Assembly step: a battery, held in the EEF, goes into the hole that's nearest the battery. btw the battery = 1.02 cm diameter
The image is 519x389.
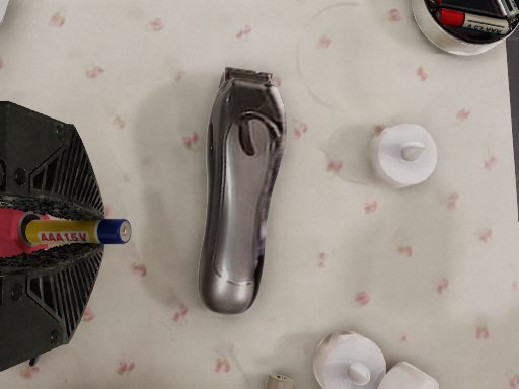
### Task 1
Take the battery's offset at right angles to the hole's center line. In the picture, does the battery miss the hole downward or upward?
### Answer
It misses downward in the picture.
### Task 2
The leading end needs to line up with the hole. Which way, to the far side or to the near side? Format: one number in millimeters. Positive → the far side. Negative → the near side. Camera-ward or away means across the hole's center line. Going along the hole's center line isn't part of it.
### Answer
3.9
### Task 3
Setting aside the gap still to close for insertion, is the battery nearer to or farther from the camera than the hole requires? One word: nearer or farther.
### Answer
nearer
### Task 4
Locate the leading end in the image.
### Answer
(33, 231)
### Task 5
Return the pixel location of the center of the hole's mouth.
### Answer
(32, 228)
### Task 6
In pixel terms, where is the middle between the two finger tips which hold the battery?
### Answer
(88, 231)
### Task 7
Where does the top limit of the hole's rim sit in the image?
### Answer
(31, 213)
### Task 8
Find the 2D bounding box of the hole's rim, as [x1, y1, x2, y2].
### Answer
[21, 213, 42, 243]
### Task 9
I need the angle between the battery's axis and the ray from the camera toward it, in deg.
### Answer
48.8°
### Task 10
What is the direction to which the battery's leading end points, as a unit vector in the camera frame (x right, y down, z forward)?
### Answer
[-0.96, 0.03, 0.29]
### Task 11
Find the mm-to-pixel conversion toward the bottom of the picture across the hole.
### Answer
2.3
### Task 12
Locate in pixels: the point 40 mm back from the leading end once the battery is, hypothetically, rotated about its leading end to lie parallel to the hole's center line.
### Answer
(117, 225)
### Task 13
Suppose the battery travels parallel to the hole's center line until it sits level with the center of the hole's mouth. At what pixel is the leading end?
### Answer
(25, 232)
